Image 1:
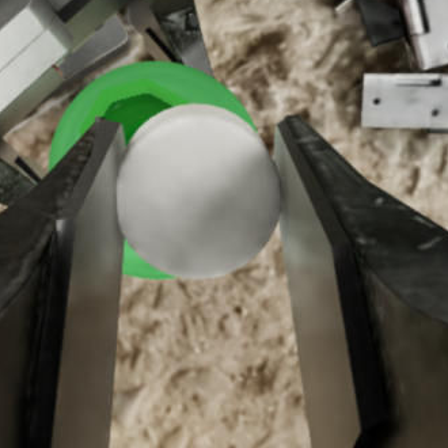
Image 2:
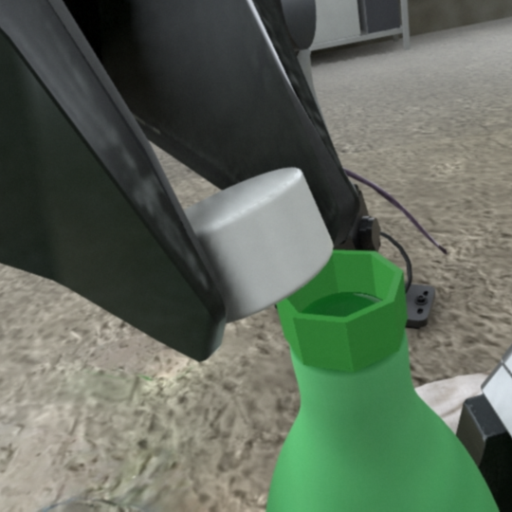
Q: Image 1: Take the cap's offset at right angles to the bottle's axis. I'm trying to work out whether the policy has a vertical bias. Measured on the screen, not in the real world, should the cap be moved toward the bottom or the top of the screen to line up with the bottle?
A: Top
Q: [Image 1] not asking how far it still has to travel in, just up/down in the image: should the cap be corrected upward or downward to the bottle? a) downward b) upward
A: b
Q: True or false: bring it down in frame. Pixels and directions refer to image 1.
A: False
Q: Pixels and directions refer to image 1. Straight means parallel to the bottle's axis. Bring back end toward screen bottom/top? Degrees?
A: Toward screen top, 16.0°
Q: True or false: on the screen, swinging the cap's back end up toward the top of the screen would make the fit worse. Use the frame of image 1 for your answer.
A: False
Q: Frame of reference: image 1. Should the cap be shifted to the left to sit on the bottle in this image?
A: Yes
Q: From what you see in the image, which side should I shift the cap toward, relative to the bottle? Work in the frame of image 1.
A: The left
